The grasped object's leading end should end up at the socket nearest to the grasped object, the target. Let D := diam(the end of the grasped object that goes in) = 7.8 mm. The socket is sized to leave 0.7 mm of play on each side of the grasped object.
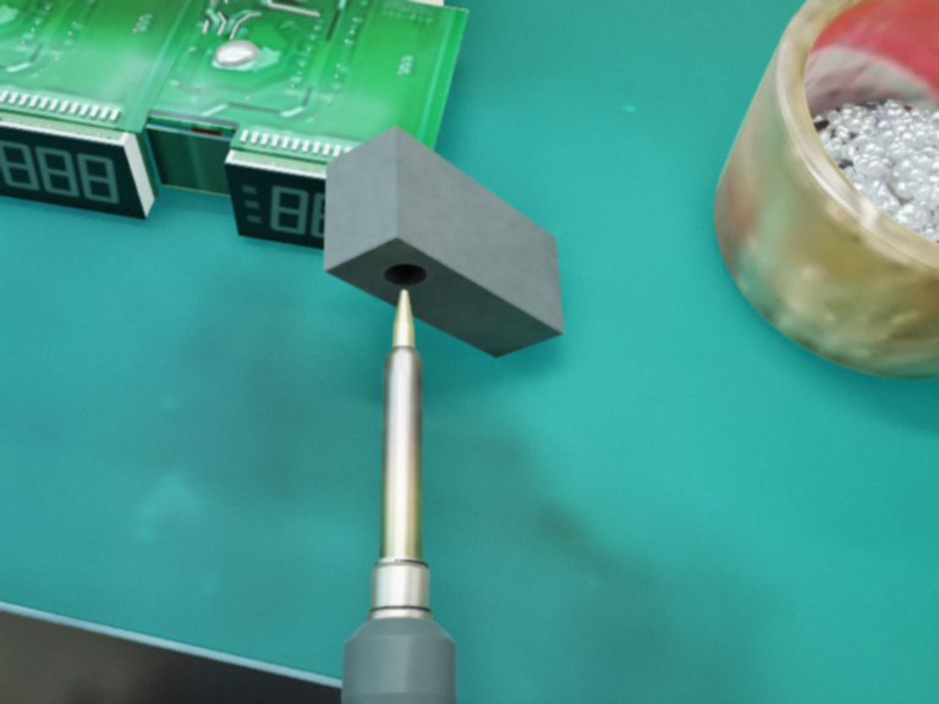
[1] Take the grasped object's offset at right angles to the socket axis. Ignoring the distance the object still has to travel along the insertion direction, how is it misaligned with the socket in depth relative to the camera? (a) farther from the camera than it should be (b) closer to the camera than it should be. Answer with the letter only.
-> b
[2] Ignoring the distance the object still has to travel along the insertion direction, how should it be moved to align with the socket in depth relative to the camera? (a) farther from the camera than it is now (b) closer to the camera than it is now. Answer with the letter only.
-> a
